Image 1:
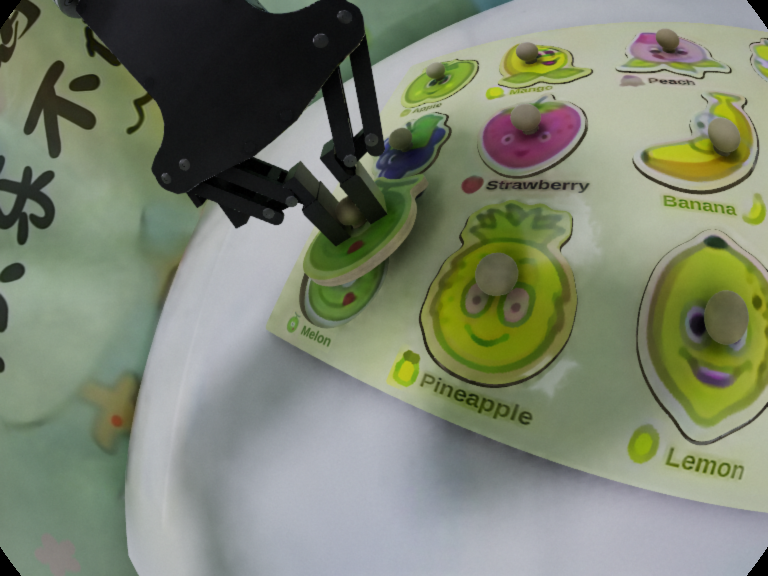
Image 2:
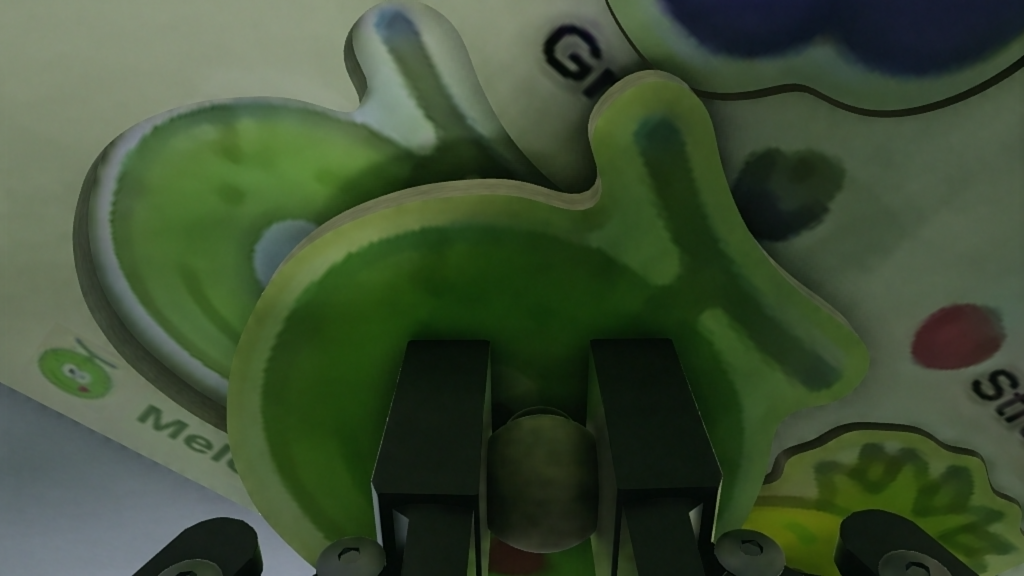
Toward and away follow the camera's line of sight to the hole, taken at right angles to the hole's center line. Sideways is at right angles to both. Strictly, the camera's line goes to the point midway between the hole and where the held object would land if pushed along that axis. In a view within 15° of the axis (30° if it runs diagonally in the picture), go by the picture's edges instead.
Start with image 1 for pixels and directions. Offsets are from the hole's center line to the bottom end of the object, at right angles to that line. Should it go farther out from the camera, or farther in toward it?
Farther out from the camera, 11 mm.
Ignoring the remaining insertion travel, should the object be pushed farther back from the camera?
Yes.
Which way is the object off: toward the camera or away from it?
Toward the camera, 11 mm.
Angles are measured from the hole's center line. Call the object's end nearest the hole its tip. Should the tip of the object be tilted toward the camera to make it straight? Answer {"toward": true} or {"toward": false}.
{"toward": false}
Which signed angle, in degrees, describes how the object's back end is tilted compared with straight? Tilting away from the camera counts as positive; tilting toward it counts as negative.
+9.2°
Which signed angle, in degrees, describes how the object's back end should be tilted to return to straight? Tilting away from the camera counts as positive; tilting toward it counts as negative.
-9.2°
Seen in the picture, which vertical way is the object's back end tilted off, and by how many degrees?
Up, 9.1°
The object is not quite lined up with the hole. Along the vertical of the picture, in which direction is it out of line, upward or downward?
Upward
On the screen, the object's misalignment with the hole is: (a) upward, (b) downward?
(a) upward
